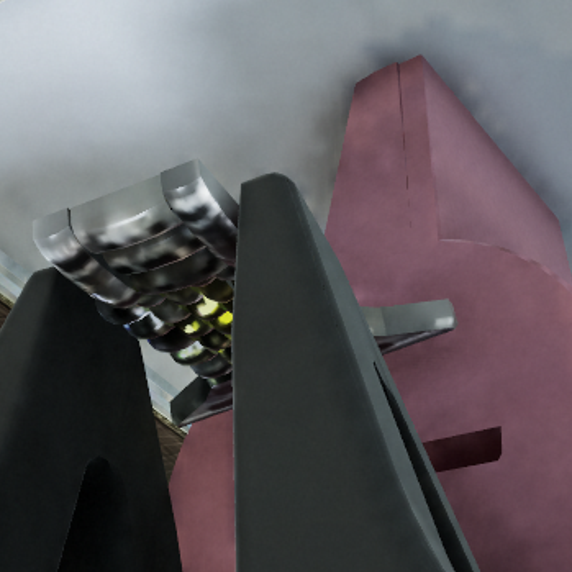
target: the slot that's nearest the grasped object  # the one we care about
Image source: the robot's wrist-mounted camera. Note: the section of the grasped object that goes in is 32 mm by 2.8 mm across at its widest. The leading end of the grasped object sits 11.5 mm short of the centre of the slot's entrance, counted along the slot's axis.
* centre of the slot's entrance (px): (359, 471)
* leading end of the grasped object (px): (309, 369)
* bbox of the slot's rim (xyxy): [239, 426, 501, 507]
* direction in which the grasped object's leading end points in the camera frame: [0.48, 0.44, 0.76]
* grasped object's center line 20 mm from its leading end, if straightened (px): (179, 265)
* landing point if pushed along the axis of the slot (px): (372, 420)
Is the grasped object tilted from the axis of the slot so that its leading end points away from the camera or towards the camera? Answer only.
away
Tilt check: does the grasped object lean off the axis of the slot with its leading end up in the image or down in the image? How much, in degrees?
3 degrees up
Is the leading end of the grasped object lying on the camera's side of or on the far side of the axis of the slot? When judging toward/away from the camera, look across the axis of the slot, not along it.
far side
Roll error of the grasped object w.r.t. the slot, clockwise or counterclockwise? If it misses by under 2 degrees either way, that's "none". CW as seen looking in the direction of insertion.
counterclockwise
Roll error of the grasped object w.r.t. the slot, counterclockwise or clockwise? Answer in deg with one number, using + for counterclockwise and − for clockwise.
10
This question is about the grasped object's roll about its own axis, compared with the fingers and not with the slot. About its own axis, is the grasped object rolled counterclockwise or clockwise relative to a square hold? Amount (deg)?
1 degree counterclockwise
